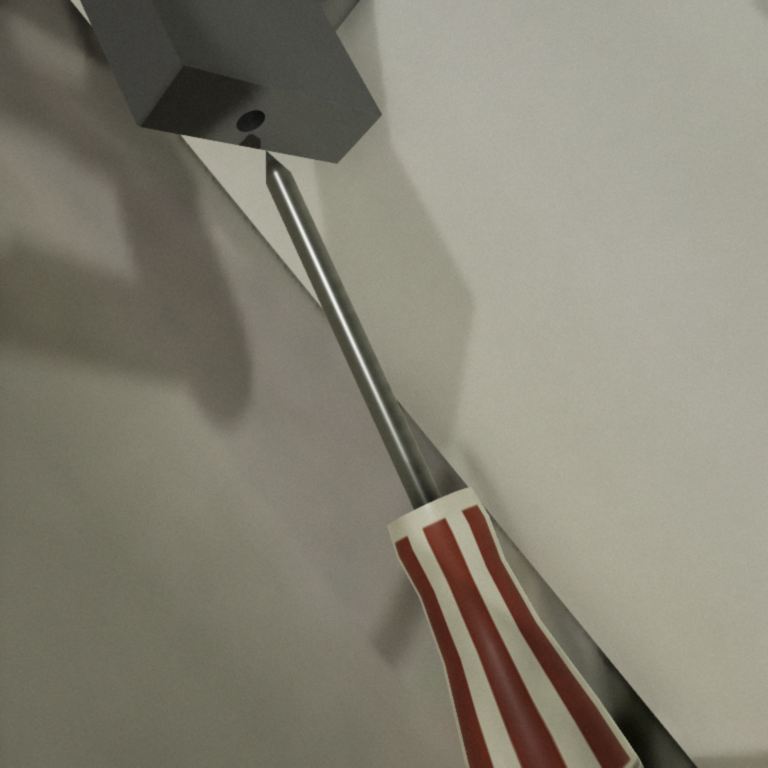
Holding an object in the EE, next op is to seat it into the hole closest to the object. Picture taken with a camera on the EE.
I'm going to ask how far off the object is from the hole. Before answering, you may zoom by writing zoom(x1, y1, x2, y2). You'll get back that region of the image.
zoom(170, 90, 390, 310)
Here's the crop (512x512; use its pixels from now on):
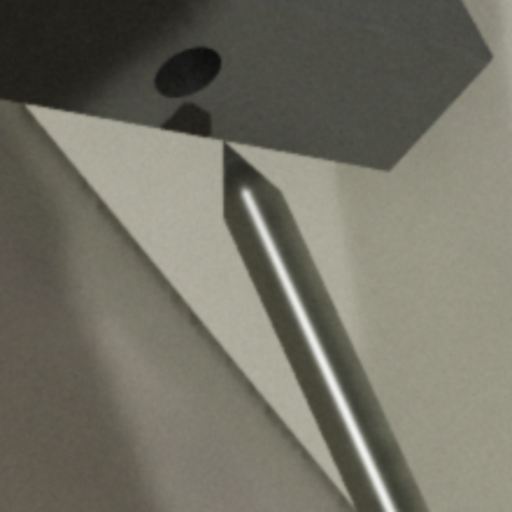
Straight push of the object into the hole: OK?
Not yet. Swing the object's back end 2° right and 5° closer to the camera, pivoting on its leading end. Then guide it straight in.
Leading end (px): x=222, y=139
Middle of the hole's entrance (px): x=187, y=72
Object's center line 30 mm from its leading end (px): x=357, y=436
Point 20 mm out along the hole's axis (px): x=278, y=252
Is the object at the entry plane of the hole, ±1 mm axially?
No
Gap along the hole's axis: 7 mm
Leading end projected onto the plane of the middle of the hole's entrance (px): x=189, y=73
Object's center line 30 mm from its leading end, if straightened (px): x=364, y=420
